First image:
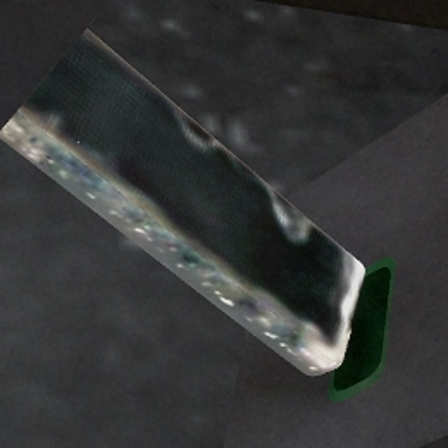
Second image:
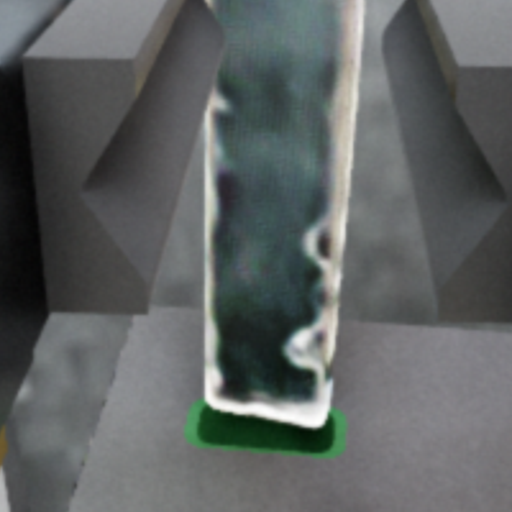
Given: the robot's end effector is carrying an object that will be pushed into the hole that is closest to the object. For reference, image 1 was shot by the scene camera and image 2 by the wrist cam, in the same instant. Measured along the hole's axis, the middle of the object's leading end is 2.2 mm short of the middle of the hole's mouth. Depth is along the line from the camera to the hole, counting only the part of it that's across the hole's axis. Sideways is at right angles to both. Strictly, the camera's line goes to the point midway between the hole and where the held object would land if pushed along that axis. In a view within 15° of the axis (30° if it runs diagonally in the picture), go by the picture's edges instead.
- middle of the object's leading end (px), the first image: (343, 325)
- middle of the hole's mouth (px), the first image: (362, 327)
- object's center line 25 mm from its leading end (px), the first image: (233, 236)
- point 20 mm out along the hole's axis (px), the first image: (276, 257)
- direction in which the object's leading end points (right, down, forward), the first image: [0.74, 0.48, 0.46]
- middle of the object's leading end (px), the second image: (267, 408)
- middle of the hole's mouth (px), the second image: (266, 426)
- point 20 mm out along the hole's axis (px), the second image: (267, 338)
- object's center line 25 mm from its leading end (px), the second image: (271, 294)
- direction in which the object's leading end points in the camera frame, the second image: [-0.03, 0.87, 0.49]
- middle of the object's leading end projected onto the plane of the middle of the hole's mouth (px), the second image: (267, 418)
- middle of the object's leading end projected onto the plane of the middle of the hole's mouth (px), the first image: (352, 332)
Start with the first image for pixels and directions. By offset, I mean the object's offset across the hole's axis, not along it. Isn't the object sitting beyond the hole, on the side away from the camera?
Yes
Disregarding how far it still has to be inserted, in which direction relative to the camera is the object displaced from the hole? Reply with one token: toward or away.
away
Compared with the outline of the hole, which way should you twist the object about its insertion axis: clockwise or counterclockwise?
Twist it counterclockwise.
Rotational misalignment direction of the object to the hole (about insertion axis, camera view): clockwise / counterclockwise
clockwise
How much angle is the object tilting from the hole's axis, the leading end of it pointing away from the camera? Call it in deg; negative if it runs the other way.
-1.1
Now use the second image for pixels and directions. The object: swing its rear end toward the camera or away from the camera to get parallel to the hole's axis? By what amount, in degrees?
toward, 0.7°
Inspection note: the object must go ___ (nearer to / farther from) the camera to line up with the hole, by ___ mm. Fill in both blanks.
Nearer to, 2.0 mm
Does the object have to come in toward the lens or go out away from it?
in
